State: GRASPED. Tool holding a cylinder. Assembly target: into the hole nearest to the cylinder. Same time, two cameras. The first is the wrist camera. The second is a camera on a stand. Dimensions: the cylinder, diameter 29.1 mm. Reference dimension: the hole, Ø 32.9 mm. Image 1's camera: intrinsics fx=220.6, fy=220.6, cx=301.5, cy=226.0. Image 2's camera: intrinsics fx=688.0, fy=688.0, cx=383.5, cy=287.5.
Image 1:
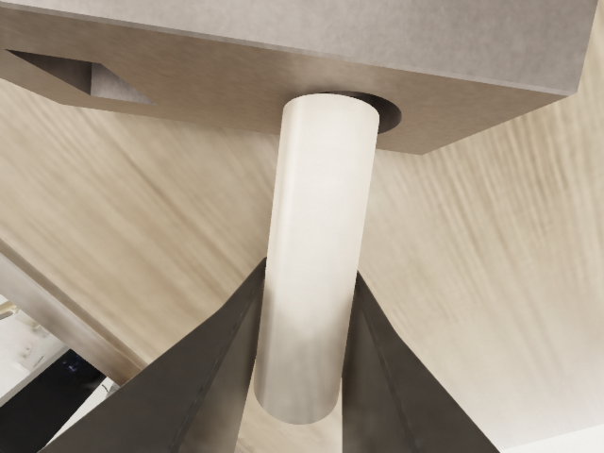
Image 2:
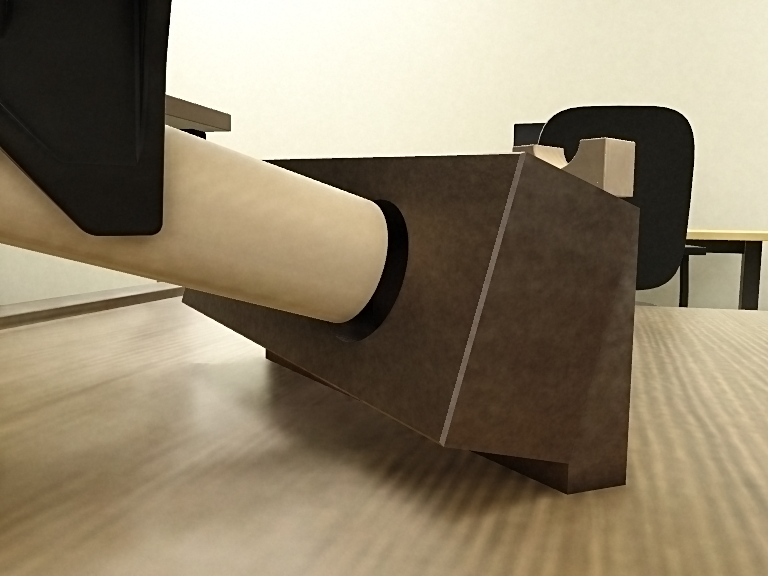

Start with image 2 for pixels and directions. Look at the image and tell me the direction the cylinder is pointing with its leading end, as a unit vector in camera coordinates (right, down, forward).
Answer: [0.79, 0.23, 0.56]
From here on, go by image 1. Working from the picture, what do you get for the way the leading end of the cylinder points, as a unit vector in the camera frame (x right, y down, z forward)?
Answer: [0.12, -0.99, -0.09]
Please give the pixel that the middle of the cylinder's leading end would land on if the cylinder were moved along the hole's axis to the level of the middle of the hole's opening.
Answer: (330,115)
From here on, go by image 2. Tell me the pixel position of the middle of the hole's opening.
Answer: (362,270)
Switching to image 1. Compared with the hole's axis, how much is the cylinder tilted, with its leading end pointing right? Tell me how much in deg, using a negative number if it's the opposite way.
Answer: 0
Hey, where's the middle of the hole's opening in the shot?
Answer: (345,118)
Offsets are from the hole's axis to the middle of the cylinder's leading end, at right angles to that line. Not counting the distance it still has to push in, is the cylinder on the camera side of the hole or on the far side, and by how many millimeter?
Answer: On the camera side, 1.9 mm.
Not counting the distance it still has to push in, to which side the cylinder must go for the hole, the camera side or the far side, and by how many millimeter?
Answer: To the far side, 1.9 mm.
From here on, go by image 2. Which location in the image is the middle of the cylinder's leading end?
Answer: (349,261)
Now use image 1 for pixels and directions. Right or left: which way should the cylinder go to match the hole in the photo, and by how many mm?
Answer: Right, 4.7 mm
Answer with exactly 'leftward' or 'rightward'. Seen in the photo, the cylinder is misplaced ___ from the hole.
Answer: leftward
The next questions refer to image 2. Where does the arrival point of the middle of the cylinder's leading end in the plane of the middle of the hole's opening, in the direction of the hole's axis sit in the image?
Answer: (352,262)
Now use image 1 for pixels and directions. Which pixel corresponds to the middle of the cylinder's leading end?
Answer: (330,117)
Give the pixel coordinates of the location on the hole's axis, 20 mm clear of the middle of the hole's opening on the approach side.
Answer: (336,182)
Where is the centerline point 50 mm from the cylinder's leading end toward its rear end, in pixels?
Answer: (310,274)
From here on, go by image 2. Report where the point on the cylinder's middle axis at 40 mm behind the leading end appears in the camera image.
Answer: (182,210)
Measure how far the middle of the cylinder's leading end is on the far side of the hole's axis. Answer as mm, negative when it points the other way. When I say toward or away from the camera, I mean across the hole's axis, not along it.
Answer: 5.0
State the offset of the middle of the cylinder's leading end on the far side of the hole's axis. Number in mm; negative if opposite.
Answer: 5.0
